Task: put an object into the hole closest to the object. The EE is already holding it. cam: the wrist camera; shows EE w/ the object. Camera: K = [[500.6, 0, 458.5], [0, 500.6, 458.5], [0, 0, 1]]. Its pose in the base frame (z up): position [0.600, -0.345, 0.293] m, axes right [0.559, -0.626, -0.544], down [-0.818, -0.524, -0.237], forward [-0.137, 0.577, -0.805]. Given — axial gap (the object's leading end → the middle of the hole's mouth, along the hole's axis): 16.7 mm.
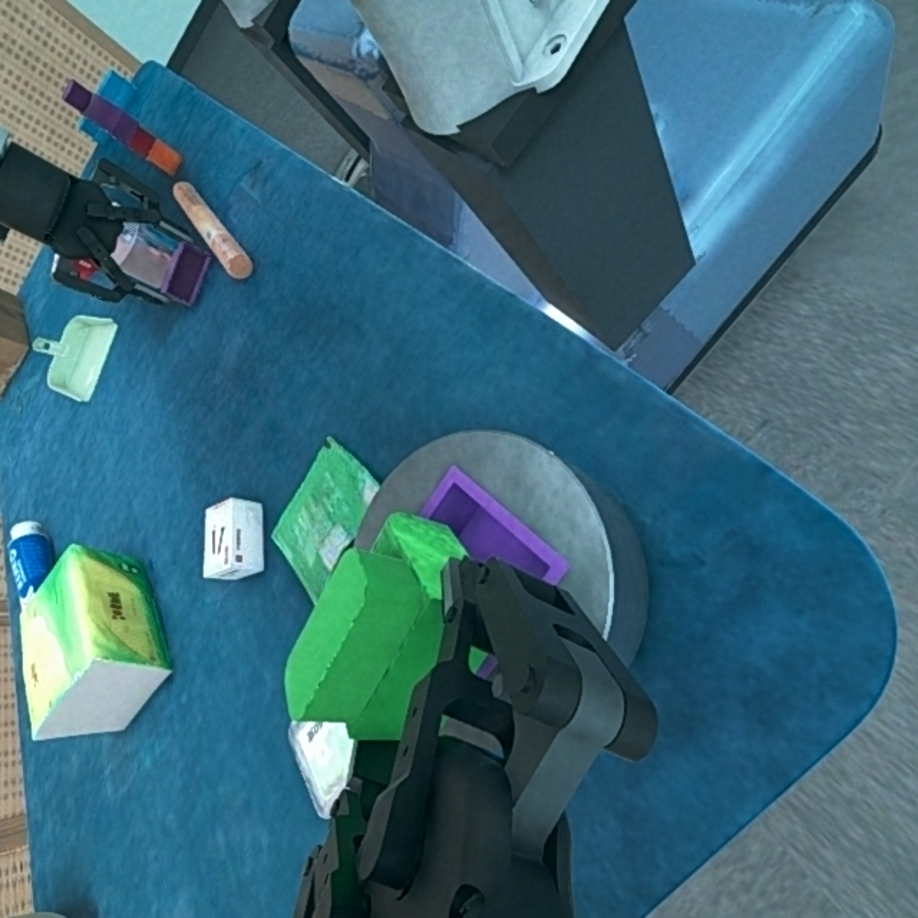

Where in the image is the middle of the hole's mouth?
(458, 577)
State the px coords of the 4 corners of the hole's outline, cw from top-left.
(454, 481), (550, 567), (463, 685), (382, 585)
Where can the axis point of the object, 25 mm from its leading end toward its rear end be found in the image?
(392, 615)
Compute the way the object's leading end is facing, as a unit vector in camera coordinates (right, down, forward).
[0.78, 0.31, 0.54]
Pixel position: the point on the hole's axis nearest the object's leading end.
(438, 575)
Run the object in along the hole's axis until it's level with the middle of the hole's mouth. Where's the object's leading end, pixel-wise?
(461, 622)
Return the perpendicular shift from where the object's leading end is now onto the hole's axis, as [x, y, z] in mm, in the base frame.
[14.2, 15.1, 0.0]
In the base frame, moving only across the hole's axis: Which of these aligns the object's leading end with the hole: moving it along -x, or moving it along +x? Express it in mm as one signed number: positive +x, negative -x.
14.2
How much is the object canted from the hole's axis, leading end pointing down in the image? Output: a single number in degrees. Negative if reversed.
8
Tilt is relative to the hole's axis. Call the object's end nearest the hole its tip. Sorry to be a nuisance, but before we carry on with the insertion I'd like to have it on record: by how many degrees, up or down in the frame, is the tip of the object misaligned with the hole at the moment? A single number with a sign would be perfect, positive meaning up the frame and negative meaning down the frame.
-8°
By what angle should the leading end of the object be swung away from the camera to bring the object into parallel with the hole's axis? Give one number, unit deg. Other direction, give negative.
19
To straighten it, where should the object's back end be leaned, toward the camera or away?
It should be leaned toward the camera.
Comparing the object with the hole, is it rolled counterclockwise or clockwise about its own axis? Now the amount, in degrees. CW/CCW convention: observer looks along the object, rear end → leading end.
1° counterclockwise
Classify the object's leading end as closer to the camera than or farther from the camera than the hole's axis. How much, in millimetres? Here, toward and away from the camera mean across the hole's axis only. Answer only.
2.3 mm closer
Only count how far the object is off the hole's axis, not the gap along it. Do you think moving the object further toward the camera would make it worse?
Yes
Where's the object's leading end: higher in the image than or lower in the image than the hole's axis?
Lower
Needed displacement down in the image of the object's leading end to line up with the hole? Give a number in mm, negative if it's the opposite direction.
-20.6
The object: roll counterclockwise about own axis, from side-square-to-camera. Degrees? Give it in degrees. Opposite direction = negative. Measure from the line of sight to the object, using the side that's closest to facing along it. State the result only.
-36
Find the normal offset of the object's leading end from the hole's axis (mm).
20.7
